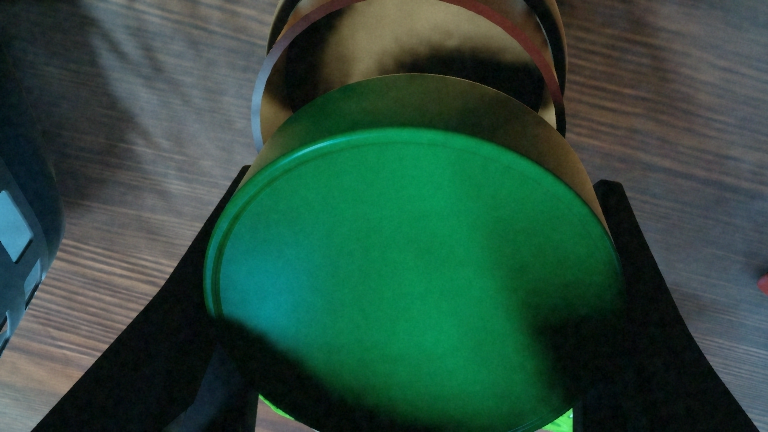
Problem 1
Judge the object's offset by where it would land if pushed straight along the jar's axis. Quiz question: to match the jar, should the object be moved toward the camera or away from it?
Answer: Toward it

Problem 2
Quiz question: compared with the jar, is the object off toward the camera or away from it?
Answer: Away from it

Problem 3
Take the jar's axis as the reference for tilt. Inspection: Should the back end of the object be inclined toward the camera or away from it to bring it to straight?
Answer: The back end should be inclined 9.3° away from the camera.

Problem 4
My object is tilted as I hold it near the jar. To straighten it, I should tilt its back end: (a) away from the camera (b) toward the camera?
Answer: a

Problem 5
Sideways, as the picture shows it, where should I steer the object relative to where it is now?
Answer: Further left

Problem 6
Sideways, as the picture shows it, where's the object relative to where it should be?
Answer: Too far right

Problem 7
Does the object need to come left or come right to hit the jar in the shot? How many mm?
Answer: Left, 4.2 mm
